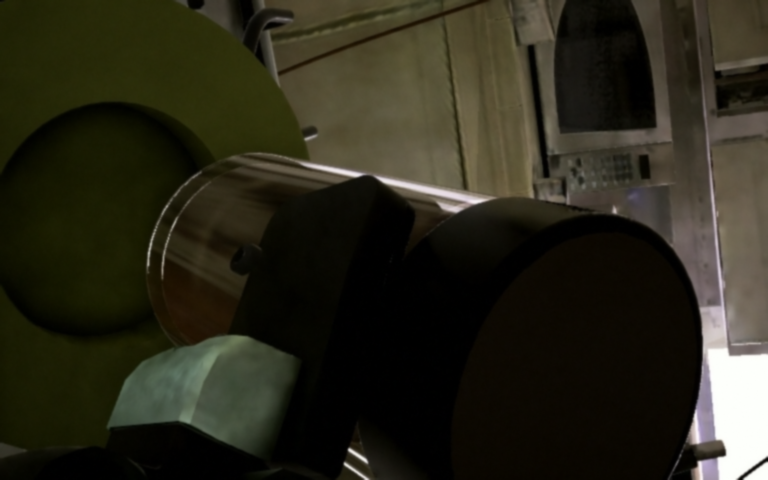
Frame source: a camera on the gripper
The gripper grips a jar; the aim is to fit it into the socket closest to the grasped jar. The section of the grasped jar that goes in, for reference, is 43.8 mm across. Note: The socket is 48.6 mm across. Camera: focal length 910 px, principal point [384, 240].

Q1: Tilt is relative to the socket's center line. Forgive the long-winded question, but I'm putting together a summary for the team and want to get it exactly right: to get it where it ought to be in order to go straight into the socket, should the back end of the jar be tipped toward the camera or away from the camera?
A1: Away
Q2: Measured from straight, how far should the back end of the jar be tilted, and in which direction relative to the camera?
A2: 2°, away from the camera
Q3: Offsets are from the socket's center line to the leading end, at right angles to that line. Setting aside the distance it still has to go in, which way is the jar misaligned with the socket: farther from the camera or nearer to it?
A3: Farther
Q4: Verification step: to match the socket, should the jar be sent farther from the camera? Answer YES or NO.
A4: NO
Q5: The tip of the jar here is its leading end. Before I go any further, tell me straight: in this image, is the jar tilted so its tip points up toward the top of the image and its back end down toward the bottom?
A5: Yes
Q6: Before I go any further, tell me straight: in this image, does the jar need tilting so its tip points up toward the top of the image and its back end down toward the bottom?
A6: No
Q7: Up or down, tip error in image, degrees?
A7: Up 3°
